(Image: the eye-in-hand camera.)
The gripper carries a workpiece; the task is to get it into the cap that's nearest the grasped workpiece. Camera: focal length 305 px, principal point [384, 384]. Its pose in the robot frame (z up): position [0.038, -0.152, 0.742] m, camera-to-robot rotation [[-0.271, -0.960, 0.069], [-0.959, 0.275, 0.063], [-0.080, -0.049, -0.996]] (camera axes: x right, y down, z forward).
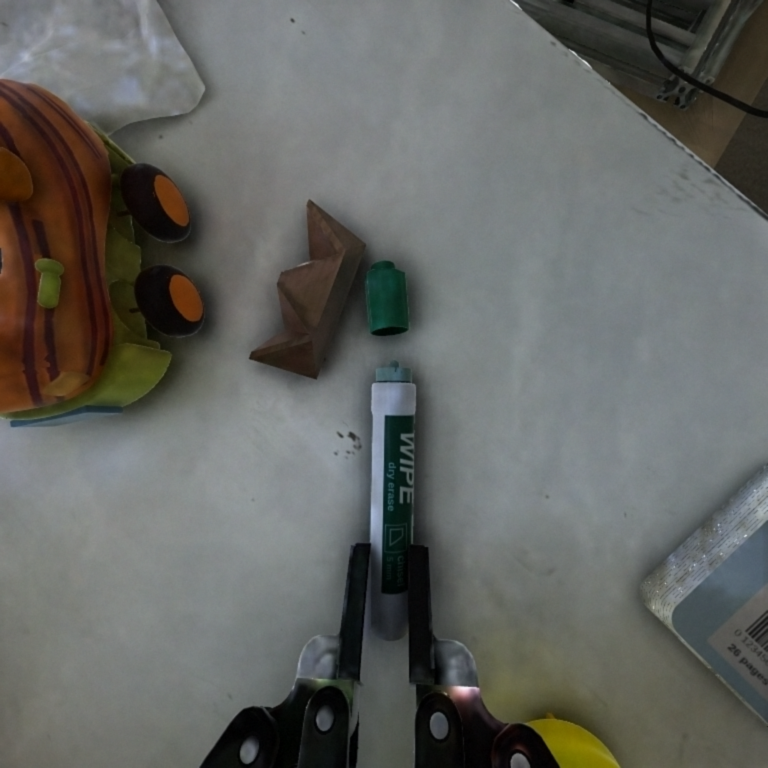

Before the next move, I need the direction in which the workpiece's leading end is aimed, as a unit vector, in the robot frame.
[0.96, -0.29, 0.00]

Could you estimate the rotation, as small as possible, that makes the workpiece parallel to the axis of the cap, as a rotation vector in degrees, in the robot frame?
[0, 0, 7]

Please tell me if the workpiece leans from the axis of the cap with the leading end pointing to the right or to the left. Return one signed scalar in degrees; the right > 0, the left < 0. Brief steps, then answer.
Leading end at [394, 359]
50 mm back along its center line: [392, 487]
If it were straight, that would be at [407, 487]
The difference has a component of 15.2 px to the left
At about 2.58 px/mm, that's 15.2 / 2.58 = 5.9 mm
Its rear end leans asin(5.9 / 50) = 7° that way, so its leading end points to the right
So: +7

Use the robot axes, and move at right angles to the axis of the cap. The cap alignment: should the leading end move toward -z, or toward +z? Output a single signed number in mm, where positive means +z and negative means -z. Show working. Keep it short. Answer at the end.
Move to the right ≈ -0.8 mm, along [-0.17, -0.98, -0.04]
Move away from the viewer ≈ 1.7 mm, along [0.01, 0.04, -1.00]
z: -0.8 × -0.04 + 1.7 × -1.0 = -1.7 mm
So: -1.7

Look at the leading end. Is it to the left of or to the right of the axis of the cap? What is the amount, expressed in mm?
right, 0.8 mm

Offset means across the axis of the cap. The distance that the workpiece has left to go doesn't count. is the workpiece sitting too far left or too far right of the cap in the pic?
too far right

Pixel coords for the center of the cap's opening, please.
[389, 331]

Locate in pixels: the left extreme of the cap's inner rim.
[371, 333]

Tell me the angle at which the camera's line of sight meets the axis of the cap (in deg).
77°

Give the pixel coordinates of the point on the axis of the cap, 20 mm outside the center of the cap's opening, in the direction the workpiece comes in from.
[394, 380]

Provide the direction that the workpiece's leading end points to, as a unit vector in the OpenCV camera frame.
[0.02, -1.00, 0.05]

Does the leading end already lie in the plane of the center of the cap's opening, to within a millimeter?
no

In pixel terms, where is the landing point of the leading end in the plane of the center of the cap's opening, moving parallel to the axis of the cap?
[391, 330]

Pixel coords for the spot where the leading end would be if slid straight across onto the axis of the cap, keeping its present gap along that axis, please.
[392, 360]

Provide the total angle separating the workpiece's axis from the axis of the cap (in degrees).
7°
